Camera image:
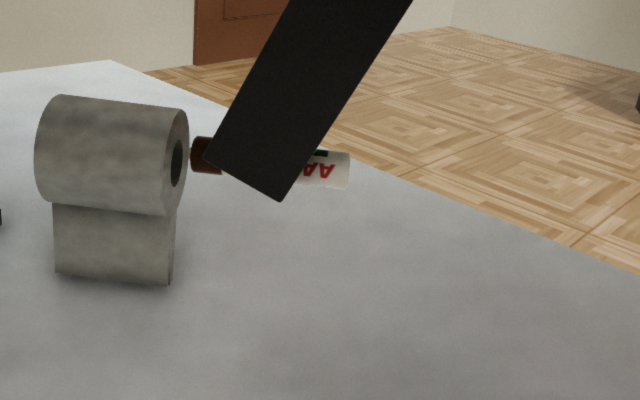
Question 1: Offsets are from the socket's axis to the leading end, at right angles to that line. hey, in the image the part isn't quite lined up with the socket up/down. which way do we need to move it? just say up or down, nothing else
down
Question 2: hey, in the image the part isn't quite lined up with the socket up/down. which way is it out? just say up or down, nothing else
up
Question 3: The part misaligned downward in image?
No
